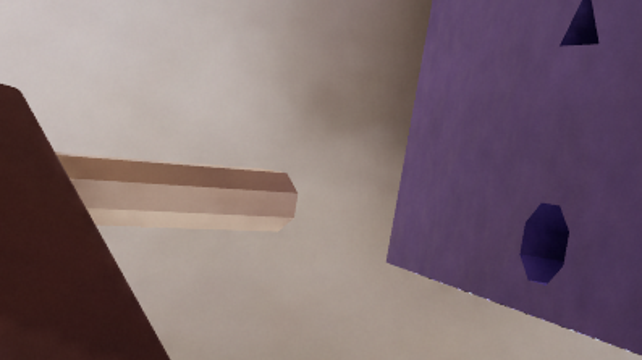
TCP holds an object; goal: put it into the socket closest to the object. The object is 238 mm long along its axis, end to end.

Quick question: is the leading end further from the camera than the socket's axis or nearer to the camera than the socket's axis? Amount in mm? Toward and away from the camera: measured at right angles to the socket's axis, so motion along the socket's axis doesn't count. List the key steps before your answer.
Leading end at (272, 200), socket at (543, 243)
Gap along the axis ≈ 27.6 mm
Pushed straight in, it lands at (508, 241)
Its miss has a component of 34.8 px further from the camera
Scale that way ≈ 5.1 px/mm
Offset = 34.8 / 5.1 = 6.8 mm
So: 6.8 mm further
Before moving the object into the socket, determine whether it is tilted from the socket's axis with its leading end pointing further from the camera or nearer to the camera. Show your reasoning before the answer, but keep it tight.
If it were straight, the object would be seen about 71° from end-on
It's seen about 39° from end-on
Its rear end leans 71 - 39 = 32° nearer to the camera, so its leading end points further from the camera
So: Further
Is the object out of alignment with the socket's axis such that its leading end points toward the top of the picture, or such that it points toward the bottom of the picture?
Up
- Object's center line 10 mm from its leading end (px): (210, 196)
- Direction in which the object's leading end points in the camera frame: [0.74, 0.09, 0.67]
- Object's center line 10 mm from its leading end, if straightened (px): (182, 184)
